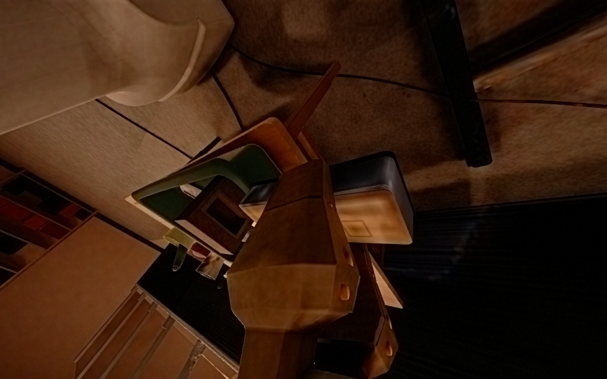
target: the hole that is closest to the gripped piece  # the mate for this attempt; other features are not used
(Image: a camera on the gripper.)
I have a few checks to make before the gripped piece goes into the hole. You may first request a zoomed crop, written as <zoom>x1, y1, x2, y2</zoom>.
<zoom>50, 9, 420, 379</zoom>
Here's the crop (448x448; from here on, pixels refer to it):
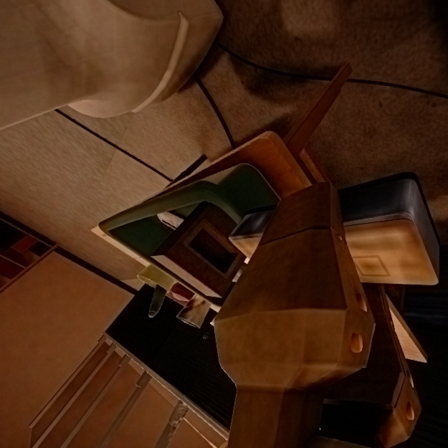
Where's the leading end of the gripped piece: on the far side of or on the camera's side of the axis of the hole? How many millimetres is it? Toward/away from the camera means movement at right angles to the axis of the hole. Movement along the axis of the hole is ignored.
24.7 mm to the camera's side
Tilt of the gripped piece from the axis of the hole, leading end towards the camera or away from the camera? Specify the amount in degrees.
1° away
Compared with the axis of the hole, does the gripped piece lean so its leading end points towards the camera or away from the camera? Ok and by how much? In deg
1° away
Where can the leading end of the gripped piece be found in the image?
[258, 245]
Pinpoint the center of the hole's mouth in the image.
[215, 249]
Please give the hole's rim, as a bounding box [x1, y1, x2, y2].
[188, 223, 238, 274]
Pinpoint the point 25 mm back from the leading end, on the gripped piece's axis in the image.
[279, 244]
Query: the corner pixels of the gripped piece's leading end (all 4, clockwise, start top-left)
[247, 211], [284, 251], [269, 279], [226, 238]
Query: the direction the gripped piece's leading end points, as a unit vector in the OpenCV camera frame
[-0.77, 0.13, 0.62]
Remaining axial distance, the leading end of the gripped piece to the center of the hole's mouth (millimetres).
108.3 mm
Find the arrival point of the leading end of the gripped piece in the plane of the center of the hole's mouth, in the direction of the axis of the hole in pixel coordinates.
[195, 251]
